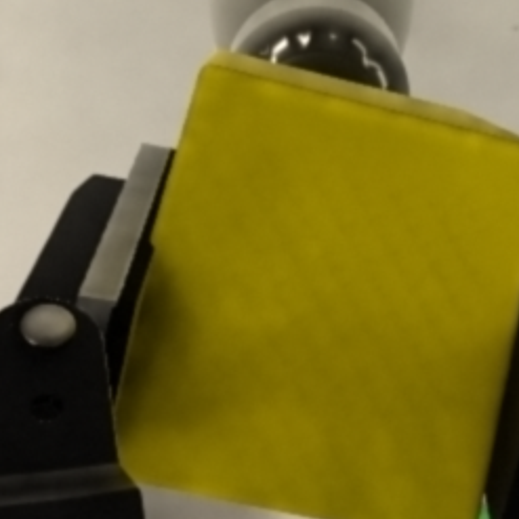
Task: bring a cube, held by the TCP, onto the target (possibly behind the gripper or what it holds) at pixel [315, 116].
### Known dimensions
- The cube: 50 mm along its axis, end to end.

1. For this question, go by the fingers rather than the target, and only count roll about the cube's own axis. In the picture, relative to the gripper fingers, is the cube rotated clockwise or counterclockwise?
It's rotated clockwise.
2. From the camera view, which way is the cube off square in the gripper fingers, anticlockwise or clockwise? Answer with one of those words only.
clockwise
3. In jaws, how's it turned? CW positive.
+2°
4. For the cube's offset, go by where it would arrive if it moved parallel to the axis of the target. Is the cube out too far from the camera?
Yes
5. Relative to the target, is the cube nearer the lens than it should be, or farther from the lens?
Farther
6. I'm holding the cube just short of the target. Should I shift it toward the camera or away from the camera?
I should shift it toward the camera.
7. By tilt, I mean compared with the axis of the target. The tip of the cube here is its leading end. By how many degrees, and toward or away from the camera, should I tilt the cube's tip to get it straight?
14 degrees, toward the camera.
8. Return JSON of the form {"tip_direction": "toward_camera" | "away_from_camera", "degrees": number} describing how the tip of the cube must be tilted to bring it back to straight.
{"tip_direction": "toward_camera", "degrees": 14}
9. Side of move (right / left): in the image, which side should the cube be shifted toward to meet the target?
Right
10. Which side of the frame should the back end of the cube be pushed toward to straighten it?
Left
